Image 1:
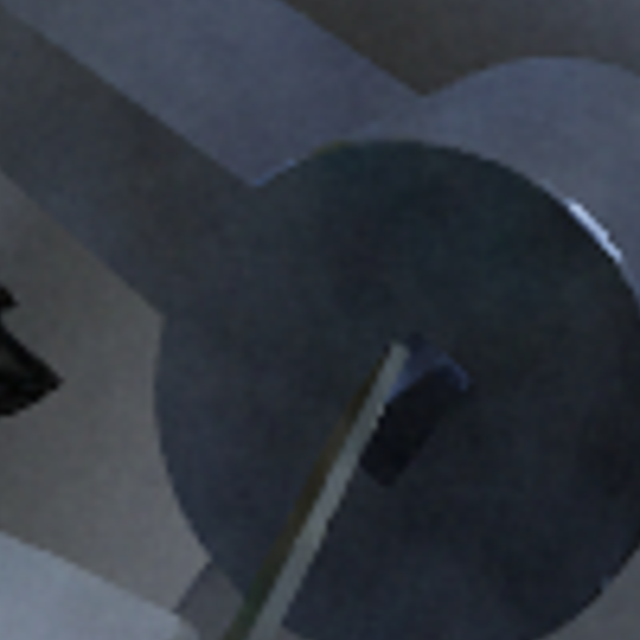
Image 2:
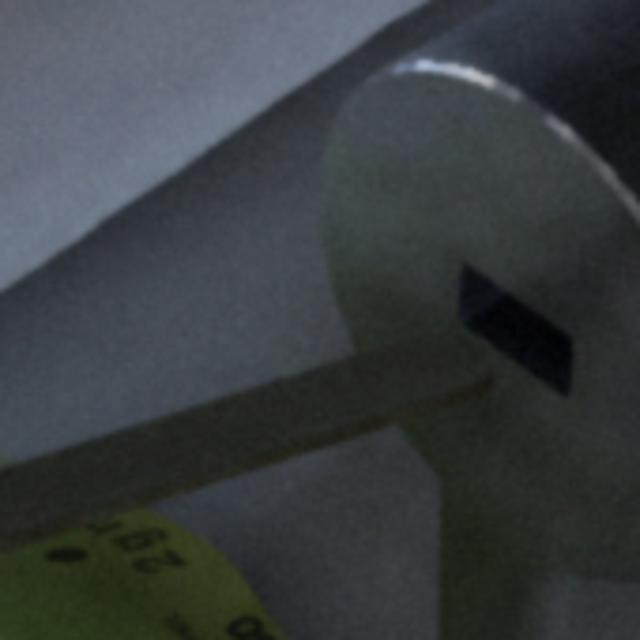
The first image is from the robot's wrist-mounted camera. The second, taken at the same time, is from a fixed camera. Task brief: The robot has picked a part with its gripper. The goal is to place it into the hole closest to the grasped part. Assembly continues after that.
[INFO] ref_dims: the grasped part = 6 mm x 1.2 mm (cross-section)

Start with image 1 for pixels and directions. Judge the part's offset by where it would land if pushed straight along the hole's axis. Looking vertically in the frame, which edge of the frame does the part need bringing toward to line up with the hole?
The bottom edge

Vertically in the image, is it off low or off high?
High

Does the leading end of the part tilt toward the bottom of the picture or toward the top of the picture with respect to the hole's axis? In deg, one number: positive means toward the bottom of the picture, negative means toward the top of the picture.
-1

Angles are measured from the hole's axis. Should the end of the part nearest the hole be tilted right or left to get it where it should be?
right

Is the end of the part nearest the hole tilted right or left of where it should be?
left
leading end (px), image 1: (379,374)
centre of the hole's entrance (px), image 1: (401,411)
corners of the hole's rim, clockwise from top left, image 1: (413,329), (473,377), (388,491), (330,443)
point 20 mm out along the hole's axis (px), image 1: (292,494)
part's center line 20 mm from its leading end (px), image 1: (333,467)
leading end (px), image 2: (475,356)
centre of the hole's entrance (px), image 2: (515,329)
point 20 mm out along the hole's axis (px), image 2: (280,472)
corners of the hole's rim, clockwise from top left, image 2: (461,259), (573,339), (569,400), (458,320)
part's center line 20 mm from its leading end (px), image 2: (227,437)
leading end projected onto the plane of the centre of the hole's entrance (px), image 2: (494,345)
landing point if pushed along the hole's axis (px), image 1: (387,368)

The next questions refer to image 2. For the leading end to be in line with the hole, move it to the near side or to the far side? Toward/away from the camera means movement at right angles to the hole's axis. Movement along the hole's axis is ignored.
near side
